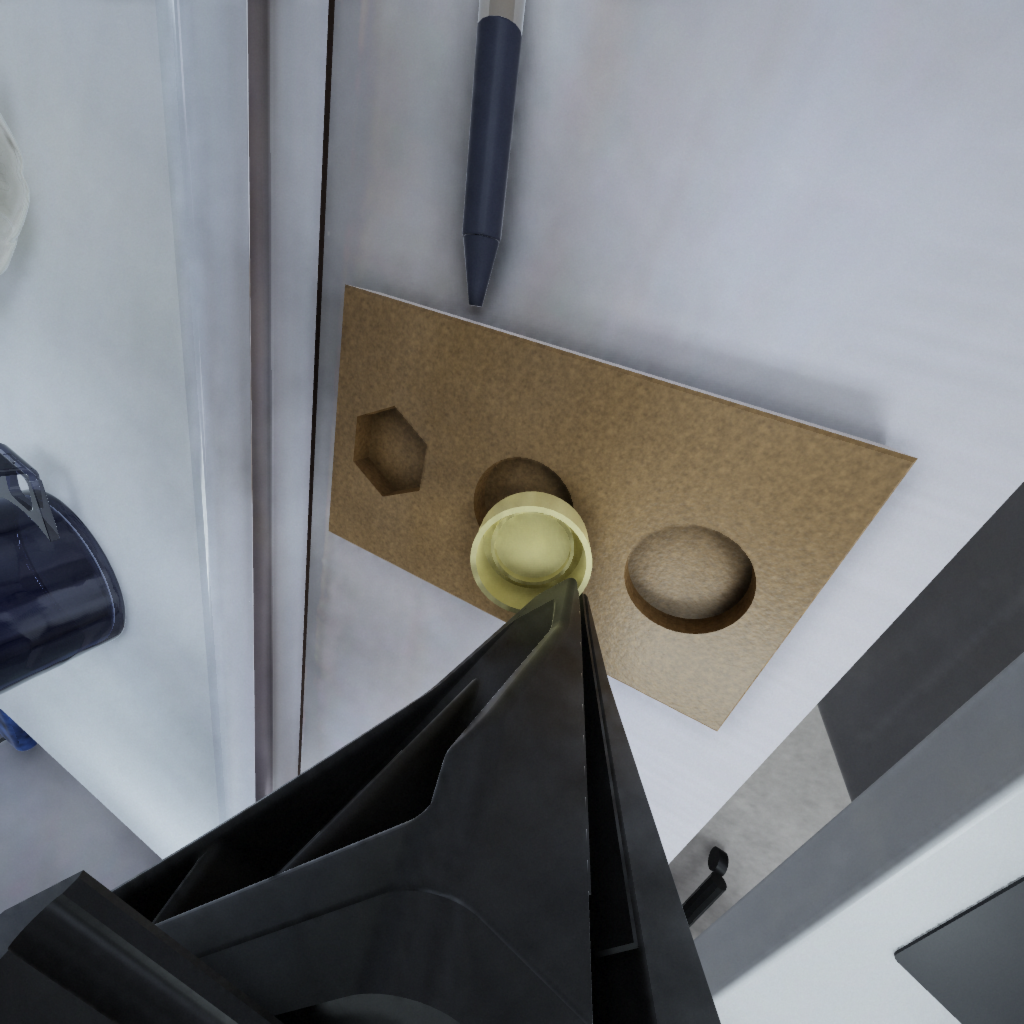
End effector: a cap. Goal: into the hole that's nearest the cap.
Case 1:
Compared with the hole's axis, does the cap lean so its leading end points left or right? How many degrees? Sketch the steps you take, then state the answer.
Leading end at (532, 542)
10 mm back along its center line: (531, 558)
If it were straight, that would be at (519, 557)
The difference has a component of 10.9 px right
At about 3.63 px/mm, that's 10.9 / 3.63 = 3.0 mm
Its rear end leans asin(3.0 / 10) = 17° that way, so its leading end points left
Answer: 17° left
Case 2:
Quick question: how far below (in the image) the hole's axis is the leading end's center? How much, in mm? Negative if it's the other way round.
5.6
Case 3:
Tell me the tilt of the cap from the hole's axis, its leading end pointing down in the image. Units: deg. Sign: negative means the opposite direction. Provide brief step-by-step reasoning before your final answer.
Leading end at (532, 542)
10 mm back along its center line: (531, 558)
If it were straight, that would be at (519, 557)
The difference has a component of 0.0 px down in the image
At about 3.45 px/mm, that's 0.0 / 3.45 = 0.0 mm
Its rear end leans asin(0.0 / 10) = 0° that way
Answer: 0
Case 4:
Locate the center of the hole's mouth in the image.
(521, 510)
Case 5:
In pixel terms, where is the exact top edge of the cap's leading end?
(533, 490)
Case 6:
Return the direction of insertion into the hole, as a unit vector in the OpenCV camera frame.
[0.39, -0.31, 0.87]
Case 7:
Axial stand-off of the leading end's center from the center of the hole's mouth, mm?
9.0 mm
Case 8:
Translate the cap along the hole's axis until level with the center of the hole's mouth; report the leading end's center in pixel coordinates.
(543, 531)
